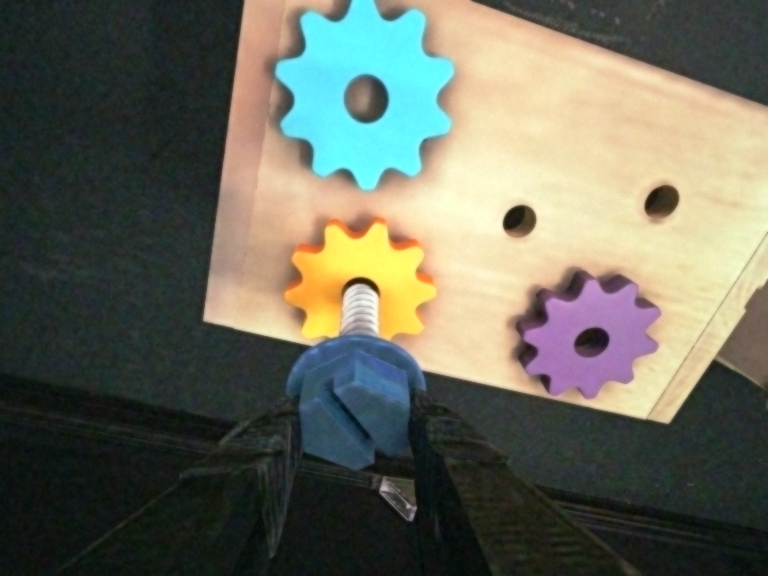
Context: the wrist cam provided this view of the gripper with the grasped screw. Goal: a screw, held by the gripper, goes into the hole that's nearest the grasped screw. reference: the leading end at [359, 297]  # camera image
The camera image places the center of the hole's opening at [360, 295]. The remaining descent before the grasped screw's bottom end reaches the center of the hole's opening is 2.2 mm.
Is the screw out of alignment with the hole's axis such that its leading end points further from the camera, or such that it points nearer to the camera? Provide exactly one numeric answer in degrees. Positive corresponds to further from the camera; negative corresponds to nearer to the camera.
-5.6

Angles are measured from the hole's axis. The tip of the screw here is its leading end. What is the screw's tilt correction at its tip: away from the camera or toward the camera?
The tip needs 5.6° away from the camera.

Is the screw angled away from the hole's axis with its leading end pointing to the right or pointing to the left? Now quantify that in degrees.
Right, 0.1 deg

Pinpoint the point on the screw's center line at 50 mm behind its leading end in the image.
[353, 400]

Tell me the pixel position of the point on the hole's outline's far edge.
[359, 312]

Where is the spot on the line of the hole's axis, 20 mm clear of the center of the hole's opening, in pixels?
[359, 321]

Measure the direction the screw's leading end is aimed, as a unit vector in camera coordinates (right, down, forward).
[-0.03, -0.48, 0.88]

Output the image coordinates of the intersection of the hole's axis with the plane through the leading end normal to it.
[360, 297]

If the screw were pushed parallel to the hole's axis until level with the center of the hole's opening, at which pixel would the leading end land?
[359, 294]
